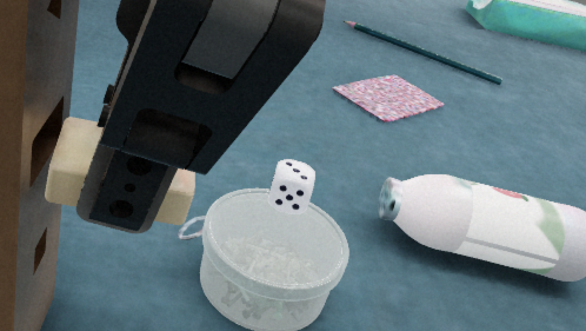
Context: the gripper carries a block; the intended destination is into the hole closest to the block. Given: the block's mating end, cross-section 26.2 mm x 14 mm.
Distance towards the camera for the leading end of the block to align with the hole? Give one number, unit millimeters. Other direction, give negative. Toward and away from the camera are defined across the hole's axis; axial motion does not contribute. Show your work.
Leading end at (53, 155), hole at (47, 139)
Gap along the axis ≈ 2.4 mm
Pushed straight in, it lands at (45, 154)
Its miss has a component of 1.6 px away from the camera
Scale that way ≈ 0.8 px/mm
Offset = 1.6 / 0.8 = 2.0 mm
Answer: 2.0
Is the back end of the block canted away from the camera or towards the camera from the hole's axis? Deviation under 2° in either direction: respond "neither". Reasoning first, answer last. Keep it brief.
If it were straight, the block would be seen about 77° from end-on
It's seen about 84° from end-on
Its back end leans 84 - 77 = 7° away from the camera, so its leading end points towards the camera
Answer: away
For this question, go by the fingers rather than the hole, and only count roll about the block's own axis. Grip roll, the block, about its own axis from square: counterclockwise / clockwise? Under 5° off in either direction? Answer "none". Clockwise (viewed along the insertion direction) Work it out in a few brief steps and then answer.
Across its leading end, its midline runs from (51, 172) to (56, 137)
Square in the fingers, that would run from (51, 172) to (56, 137)
So it's rolled about 0°
Answer: none
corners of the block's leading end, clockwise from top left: (65, 114), (60, 148), (40, 200), (45, 164)
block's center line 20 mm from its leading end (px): (118, 168)
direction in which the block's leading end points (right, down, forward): [-0.96, -0.21, -0.17]
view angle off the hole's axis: 76°
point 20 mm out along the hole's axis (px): (113, 152)
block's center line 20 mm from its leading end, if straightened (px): (118, 168)
